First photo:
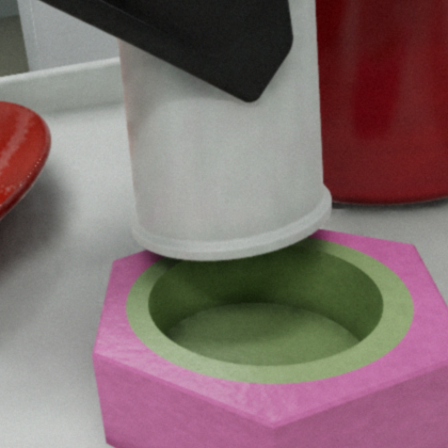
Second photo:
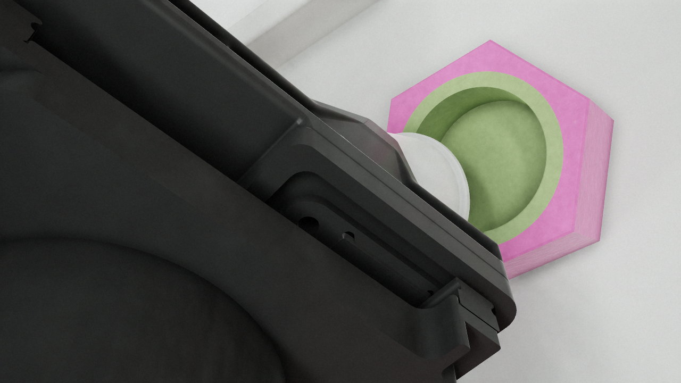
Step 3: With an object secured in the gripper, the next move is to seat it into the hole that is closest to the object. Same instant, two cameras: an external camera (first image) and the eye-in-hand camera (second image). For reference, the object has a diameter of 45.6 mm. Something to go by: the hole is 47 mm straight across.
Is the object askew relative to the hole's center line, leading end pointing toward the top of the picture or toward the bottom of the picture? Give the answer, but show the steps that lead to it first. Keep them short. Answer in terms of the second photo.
Leading end at [404, 204]
10 mm back along its center line: [388, 202]
If it were straight, that would be at [389, 199]
The difference has a component of 2.2 px toward the bottom of the picture
At about 3.24 px/mm, that's 2.2 / 3.24 = 0.7 mm
Its rear end leans asin(0.7 / 10) = 4° that way, so its leading end points toward the top of the picture
So: Up
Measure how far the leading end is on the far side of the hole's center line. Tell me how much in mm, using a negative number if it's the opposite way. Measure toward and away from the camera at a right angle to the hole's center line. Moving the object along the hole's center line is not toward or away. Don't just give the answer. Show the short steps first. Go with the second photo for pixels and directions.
The second photo: leading end at [404, 204], hole at [473, 159]
The first photo: leading end at [226, 216], hole at [257, 296]
Let g be the gap along the axis, d the offset away from the second photo's camera, and s the offset downward in the second photo
s ≈ 20.9 mm
In the second photo it looks 13.5 mm out along the axis: 0.45 g + 0.89 d - 0.09 s = 13.5
In the first photo it looks 19.8 mm out along the axis: 0.83 g + 0.43 d + 0.36 s = 19.8
Solving: g = 7.9 mm, d = 13.3 mm
So: 13.3
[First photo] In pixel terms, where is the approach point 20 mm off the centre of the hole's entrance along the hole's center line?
[260, 214]
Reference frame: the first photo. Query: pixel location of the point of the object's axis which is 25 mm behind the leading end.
[218, 115]
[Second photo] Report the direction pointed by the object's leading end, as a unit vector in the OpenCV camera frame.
[0.57, 0.08, 0.82]
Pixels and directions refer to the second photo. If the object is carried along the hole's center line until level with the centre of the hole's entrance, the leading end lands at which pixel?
[416, 207]
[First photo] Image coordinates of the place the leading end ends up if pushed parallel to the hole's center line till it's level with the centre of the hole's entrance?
[226, 244]
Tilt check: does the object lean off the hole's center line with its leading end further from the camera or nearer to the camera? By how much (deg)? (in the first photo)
Nearer, 2°
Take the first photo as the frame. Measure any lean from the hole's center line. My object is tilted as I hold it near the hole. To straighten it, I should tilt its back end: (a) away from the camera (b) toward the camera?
b
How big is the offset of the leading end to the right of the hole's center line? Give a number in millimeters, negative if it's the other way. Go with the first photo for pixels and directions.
-7.0
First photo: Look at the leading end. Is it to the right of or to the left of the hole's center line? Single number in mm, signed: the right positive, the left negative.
-7.0
